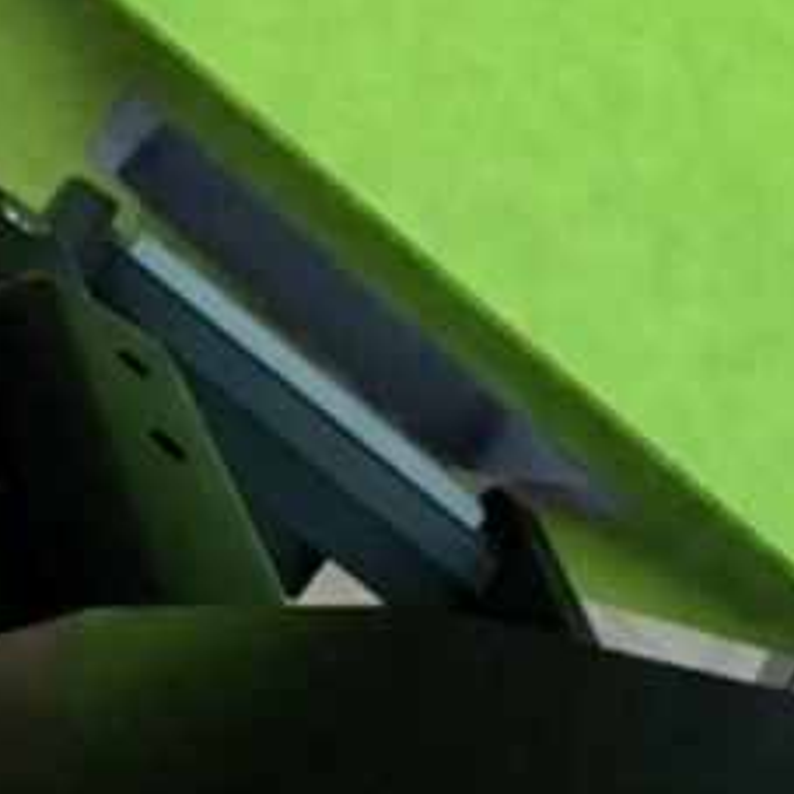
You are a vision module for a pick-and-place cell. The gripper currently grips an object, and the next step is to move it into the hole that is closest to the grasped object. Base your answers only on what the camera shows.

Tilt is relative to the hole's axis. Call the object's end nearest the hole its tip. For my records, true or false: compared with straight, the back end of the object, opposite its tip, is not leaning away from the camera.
False

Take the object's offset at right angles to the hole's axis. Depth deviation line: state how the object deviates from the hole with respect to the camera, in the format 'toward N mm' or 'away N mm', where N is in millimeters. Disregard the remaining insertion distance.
away 4 mm

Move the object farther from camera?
No

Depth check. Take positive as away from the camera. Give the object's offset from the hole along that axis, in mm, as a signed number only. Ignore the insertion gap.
+4
